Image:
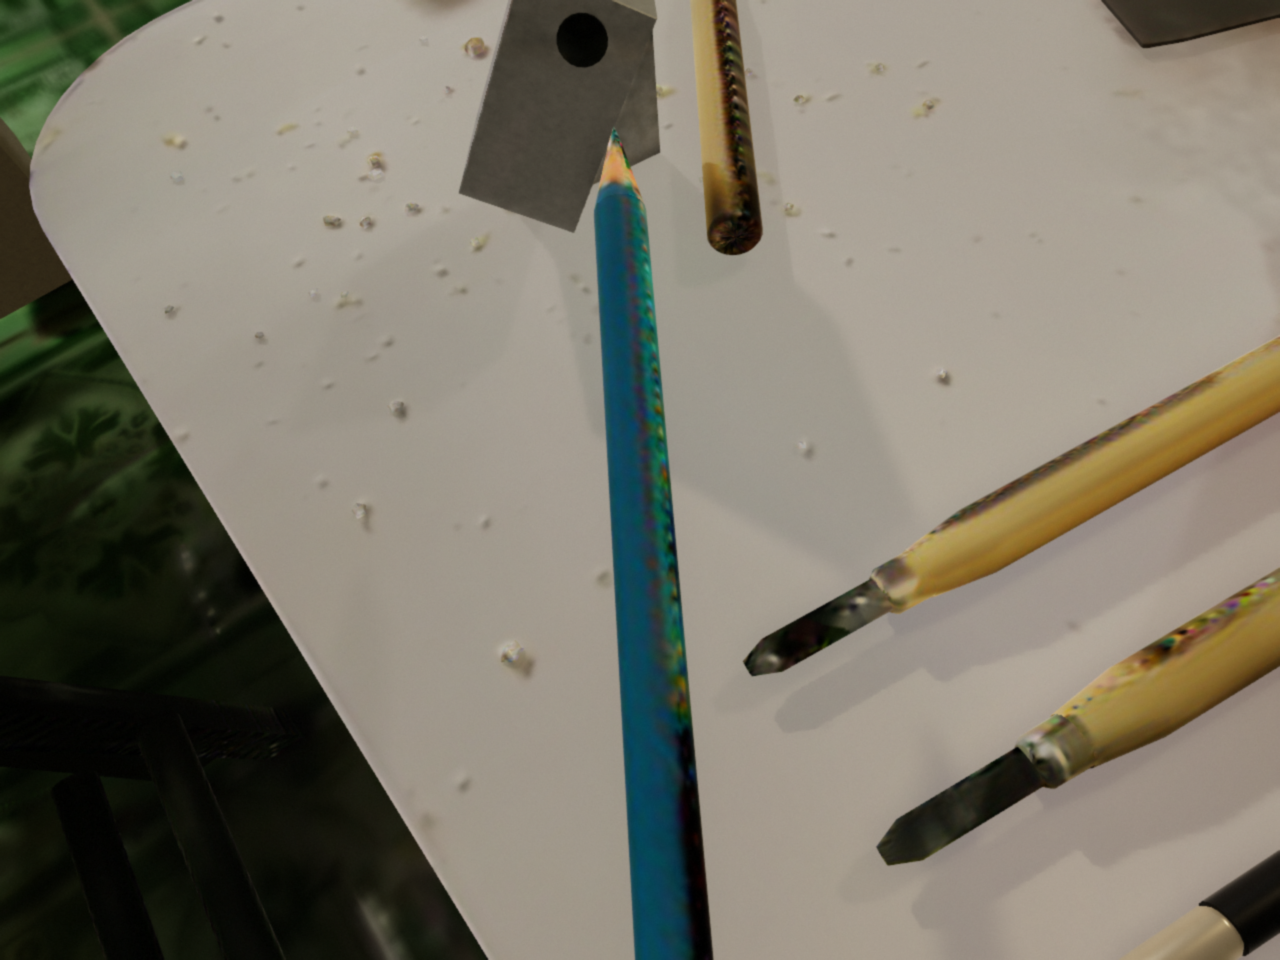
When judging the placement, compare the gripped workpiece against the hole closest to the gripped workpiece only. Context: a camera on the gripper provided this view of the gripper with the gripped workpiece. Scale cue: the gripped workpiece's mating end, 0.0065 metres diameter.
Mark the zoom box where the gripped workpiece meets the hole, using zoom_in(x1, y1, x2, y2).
zoom_in(420, 0, 750, 330)
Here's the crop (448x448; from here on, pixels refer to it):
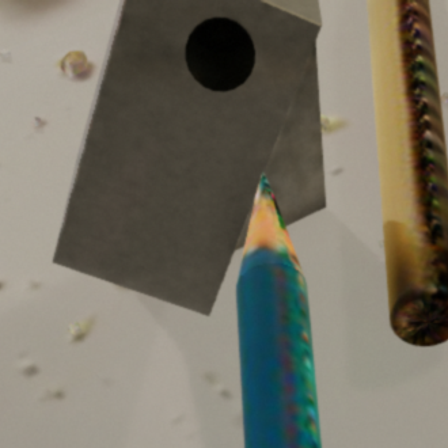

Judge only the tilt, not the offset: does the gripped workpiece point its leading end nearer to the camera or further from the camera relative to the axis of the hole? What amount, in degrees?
19 degrees nearer

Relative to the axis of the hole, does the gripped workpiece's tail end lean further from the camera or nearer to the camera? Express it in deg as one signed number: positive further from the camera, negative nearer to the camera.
19
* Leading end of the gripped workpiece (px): (263,172)
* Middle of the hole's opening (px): (220,55)
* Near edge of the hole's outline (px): (219,16)
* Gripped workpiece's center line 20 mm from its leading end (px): (273,309)
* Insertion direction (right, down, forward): [-0.04, -0.71, 0.71]
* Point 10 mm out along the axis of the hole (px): (219,83)
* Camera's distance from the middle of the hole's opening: 17.1 cm
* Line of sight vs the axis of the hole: 18 degrees
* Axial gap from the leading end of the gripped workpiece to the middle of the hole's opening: 31 mm
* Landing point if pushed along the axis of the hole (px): (259,72)
